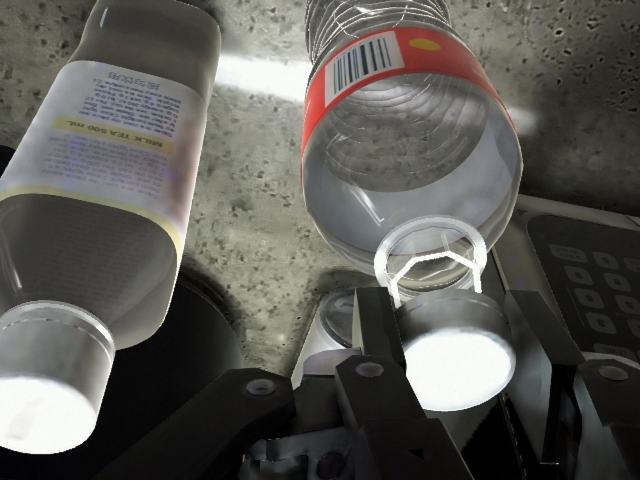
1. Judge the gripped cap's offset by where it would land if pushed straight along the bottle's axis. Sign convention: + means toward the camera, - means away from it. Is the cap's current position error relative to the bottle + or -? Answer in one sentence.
The error is +.

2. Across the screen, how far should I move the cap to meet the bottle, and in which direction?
0.6 mm to the right

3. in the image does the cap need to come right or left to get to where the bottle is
right

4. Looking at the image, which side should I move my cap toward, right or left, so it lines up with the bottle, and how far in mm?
Right, 0.6 mm
